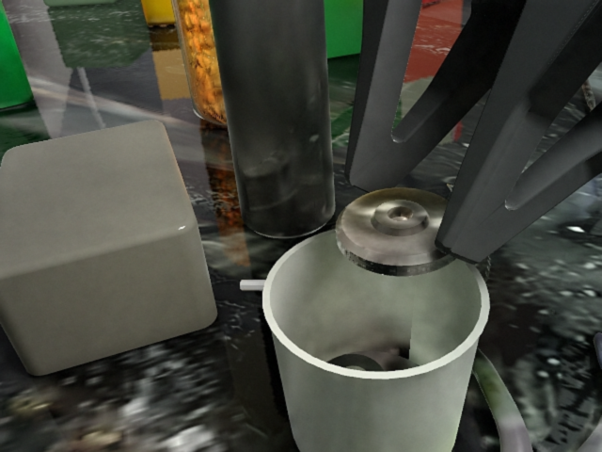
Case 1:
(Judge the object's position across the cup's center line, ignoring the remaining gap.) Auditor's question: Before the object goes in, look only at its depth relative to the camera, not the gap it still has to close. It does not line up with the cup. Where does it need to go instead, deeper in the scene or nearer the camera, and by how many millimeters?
Deeper in the scene, 2 mm
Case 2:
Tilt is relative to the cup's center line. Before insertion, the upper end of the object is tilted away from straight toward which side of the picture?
Left
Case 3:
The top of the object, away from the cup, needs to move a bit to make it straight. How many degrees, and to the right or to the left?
1.8° to the right
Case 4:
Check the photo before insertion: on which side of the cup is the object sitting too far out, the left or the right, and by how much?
The right, 7 mm
